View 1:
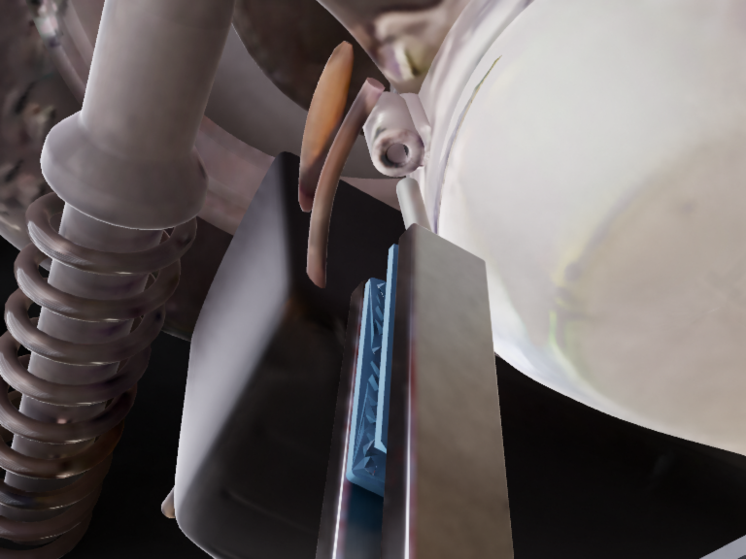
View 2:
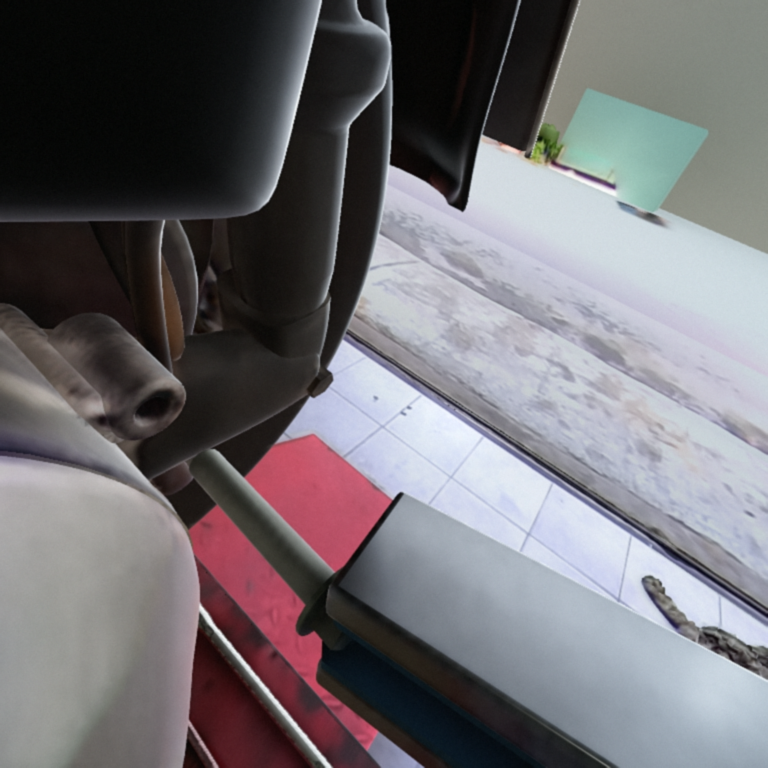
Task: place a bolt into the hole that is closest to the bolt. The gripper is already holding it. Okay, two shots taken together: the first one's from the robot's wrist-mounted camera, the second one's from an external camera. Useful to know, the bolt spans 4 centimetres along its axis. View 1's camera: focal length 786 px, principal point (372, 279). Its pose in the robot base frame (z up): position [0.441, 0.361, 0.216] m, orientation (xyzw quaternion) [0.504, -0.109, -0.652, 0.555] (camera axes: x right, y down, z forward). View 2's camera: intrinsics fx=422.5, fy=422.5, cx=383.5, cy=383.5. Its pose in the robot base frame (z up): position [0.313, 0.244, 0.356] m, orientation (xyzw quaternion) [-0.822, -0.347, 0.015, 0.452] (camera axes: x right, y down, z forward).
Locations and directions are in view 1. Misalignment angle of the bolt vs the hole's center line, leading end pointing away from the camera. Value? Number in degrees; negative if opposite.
-7
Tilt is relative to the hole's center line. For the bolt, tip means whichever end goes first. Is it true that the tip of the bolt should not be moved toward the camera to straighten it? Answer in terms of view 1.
Yes
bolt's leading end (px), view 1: (407, 185)
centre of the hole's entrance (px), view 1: (398, 154)
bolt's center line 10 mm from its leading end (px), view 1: (413, 210)
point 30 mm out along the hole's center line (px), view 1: (417, 214)
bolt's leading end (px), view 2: (202, 460)
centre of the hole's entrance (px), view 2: (152, 411)
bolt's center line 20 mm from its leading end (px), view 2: (269, 533)
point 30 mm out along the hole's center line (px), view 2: (251, 512)
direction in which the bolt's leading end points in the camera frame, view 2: [-0.73, -0.50, 0.45]
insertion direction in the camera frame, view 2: [-0.76, -0.56, 0.34]
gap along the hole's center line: 16 mm
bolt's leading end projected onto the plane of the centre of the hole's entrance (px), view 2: (152, 410)
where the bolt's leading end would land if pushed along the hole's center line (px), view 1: (397, 154)
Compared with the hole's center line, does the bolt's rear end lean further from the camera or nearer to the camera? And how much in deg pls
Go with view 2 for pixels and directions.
7° nearer
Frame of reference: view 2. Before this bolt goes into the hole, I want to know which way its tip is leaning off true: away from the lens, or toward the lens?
Away from the lens
